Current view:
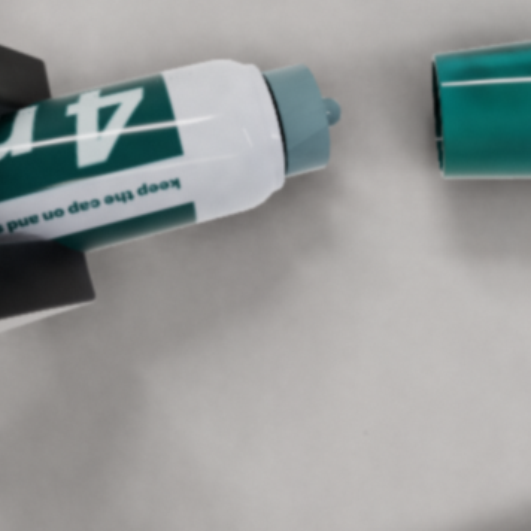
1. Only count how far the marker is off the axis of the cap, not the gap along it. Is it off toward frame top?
Yes
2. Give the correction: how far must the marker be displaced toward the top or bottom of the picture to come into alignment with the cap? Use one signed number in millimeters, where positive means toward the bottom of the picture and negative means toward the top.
+1.7 mm
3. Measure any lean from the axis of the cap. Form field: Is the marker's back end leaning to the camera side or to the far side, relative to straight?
The back end leans 23° to the camera side.
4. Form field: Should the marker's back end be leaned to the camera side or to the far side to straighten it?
The back end should be leaned 23° to the far side.
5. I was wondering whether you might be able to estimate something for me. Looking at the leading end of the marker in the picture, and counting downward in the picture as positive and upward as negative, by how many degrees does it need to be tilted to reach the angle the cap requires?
+8°
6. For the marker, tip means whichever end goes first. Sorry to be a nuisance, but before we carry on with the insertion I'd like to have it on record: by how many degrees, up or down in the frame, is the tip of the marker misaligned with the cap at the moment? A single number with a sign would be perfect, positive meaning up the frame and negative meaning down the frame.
+8°
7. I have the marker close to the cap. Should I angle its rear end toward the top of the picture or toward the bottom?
Top
